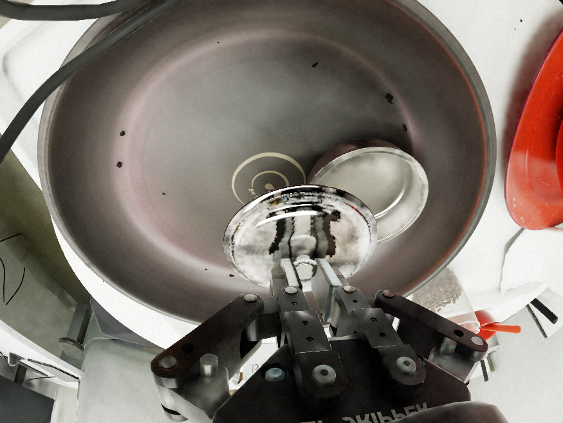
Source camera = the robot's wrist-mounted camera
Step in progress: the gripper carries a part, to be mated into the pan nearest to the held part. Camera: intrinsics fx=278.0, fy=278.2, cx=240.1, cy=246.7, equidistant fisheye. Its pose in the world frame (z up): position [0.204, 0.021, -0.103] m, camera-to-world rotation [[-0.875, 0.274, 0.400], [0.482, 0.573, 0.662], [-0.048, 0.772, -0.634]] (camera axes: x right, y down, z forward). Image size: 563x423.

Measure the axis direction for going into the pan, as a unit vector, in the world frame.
[0.00, 0.00, -1.00]
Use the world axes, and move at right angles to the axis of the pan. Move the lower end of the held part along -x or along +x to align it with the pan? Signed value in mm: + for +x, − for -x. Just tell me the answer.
17.9
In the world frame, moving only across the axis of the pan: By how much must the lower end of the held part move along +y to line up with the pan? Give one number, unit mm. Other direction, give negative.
-6.6
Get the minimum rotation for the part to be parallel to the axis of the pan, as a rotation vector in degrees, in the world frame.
[-2, 1, 0]
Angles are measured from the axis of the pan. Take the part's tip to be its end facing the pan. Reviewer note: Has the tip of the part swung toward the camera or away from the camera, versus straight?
The tip has swung 2.1° away from the camera.
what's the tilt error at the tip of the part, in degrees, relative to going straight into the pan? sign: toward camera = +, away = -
-2.1°
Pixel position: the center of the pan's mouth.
(270, 242)
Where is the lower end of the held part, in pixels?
(301, 248)
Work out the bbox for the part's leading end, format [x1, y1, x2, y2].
[223, 183, 377, 290]
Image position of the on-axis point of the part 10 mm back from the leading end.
(303, 260)
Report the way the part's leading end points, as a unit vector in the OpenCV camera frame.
[0.05, -0.75, 0.66]
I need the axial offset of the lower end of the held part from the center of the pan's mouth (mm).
6.0
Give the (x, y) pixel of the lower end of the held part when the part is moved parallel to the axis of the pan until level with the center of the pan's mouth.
(300, 240)
